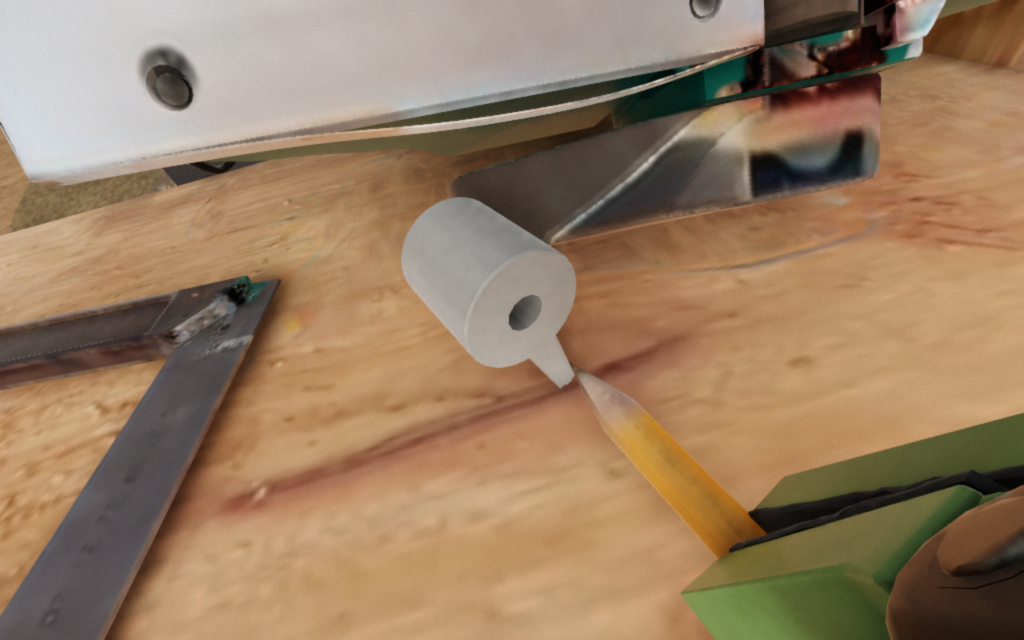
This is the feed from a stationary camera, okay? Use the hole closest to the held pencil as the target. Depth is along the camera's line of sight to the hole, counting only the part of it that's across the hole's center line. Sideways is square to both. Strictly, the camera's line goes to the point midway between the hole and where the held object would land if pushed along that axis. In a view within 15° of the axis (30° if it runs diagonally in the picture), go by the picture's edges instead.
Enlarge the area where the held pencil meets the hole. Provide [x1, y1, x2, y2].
[450, 280, 730, 560]
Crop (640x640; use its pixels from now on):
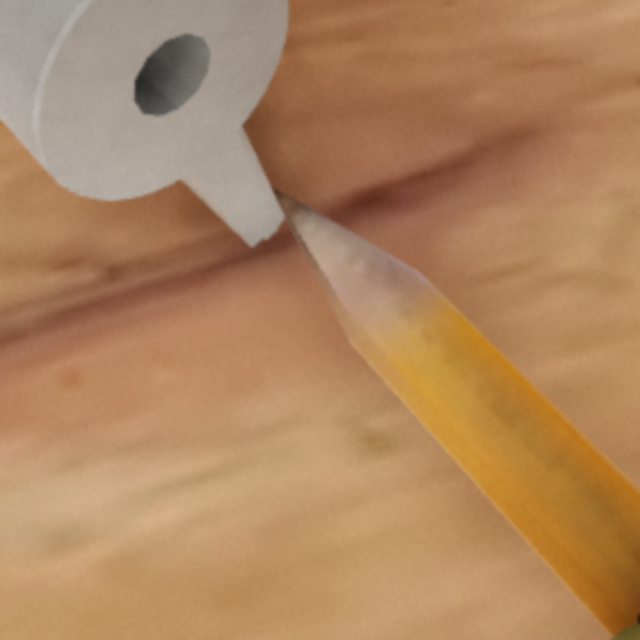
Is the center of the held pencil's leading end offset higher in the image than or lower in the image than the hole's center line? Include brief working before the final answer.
Leading end at x=271, y=187, hole at x=172, y=75
Gap along the axis ≈ 14.3 mm
Pushed straight in, it lands at x=168, y=95
Its miss has a component of 18.2 px toward the bottom of the picture
Scale that way ≈ 10.96 px/mm
Offset = 18.2 / 10.96 = 1.7 mm
=> Lower
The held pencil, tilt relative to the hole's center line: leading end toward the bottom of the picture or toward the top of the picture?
Up
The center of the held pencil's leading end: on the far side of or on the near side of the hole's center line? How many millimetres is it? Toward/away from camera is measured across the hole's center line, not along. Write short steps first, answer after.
Leading end at x=271, y=187, hole at x=172, y=75
Gap along the axis ≈ 14.3 mm
Pushed straight in, it lands at x=168, y=95
Its miss has a component of 9.7 px to the far side
Scale that way ≈ 6.8 px/mm
Offset = 9.7 / 6.8 = 1.4 mm
=> 1.4 mm to the far side
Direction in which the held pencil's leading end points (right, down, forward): [-0.53, -0.59, 0.61]
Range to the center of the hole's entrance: 8.3 cm
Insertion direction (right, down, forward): [-0.57, -0.52, 0.64]
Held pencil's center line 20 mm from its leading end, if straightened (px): x=465, y=358
